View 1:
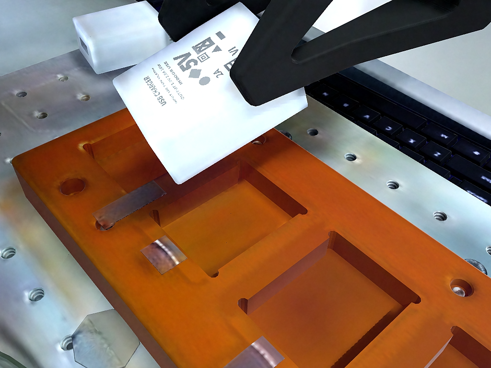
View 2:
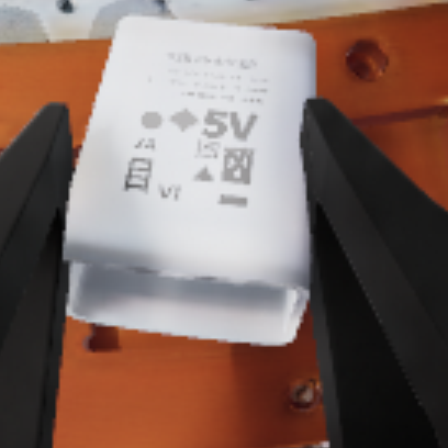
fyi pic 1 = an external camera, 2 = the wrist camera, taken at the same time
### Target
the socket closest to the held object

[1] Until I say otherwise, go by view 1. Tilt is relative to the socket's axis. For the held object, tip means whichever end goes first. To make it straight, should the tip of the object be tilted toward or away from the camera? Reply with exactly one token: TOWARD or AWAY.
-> TOWARD

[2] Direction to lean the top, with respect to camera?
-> Away from the camera.

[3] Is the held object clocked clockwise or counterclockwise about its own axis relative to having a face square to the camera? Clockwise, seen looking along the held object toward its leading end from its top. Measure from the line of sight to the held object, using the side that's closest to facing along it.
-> Counterclockwise

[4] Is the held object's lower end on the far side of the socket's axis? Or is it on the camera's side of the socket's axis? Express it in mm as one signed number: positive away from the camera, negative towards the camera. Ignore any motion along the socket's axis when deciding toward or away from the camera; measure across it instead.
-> +4.0

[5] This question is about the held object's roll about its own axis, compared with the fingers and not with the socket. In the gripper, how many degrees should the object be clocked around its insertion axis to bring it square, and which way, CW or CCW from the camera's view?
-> 9° CCW

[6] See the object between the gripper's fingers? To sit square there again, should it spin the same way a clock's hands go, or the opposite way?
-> It should spin the opposite way to a clock's hands, by 9°.

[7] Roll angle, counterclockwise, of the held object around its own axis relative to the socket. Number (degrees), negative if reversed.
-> -13

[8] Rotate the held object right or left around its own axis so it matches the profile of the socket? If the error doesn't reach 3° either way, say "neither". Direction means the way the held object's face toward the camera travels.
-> Right

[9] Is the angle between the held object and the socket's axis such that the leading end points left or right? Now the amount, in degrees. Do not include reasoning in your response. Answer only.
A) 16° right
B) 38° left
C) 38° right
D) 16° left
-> A

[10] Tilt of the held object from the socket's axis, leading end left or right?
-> Right
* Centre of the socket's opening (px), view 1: [229, 212]
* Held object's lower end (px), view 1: [220, 117]
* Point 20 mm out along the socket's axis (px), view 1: [229, 173]
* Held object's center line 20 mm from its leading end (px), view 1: [200, 72]
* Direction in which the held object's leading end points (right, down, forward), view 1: [0.24, 0.53, 0.81]
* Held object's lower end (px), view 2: [196, 209]
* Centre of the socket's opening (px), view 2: [167, 241]
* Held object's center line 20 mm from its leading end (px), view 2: [199, 143]
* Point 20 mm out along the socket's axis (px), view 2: [167, 228]
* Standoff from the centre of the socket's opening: 41.1 mm
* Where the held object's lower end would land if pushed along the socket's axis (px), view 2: [190, 241]
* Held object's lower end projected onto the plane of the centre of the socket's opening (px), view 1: [221, 204]

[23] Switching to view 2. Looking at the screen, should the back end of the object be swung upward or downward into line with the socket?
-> downward

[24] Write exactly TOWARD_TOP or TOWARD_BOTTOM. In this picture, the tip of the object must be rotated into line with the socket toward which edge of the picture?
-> TOWARD_TOP
